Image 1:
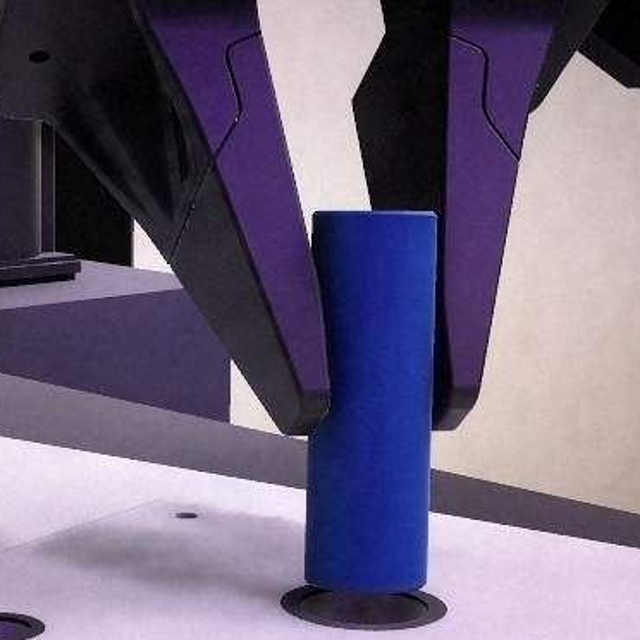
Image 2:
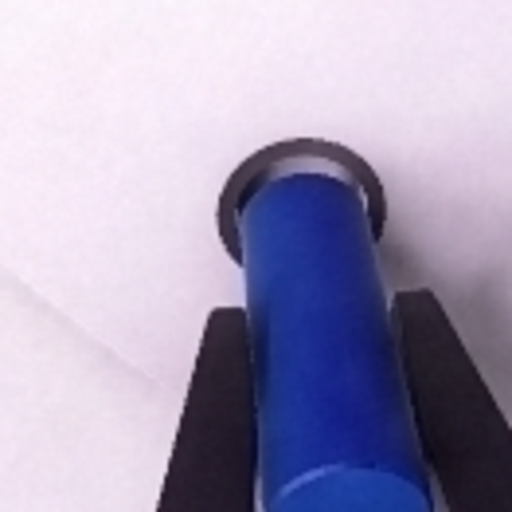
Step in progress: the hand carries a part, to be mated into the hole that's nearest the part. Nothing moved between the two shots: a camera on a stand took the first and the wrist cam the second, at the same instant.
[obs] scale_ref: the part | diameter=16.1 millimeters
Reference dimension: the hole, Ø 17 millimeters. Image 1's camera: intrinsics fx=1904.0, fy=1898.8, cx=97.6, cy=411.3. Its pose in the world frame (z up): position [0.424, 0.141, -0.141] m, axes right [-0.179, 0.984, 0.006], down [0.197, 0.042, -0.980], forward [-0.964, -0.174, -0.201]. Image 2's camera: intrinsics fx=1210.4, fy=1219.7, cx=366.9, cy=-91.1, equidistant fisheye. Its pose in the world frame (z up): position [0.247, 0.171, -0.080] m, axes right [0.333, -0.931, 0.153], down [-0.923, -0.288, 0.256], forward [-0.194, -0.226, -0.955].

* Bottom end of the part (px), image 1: [365, 583]
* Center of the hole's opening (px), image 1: [363, 604]
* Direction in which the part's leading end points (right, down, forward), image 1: [-0.01, 1.00, 0.09]
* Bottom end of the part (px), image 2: [304, 223]
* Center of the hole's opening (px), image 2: [301, 215]
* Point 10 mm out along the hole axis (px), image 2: [310, 255]
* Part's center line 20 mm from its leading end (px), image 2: [319, 326]
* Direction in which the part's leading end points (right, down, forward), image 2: [-0.13, -0.36, 0.92]
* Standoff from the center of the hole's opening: 0.0031 m
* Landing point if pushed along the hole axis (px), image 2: [301, 212]
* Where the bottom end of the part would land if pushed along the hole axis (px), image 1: [364, 605]

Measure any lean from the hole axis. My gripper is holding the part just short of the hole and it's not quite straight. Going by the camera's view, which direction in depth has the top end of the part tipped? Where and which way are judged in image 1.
Away from the camera

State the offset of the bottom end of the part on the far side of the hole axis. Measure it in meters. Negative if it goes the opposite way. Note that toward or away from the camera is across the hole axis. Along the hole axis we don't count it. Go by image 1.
-0.0004

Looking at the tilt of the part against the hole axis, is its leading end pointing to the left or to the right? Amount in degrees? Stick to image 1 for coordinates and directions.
Right, 0.6 deg

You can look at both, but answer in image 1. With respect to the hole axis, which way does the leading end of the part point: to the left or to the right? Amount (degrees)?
Right, 0.6 deg
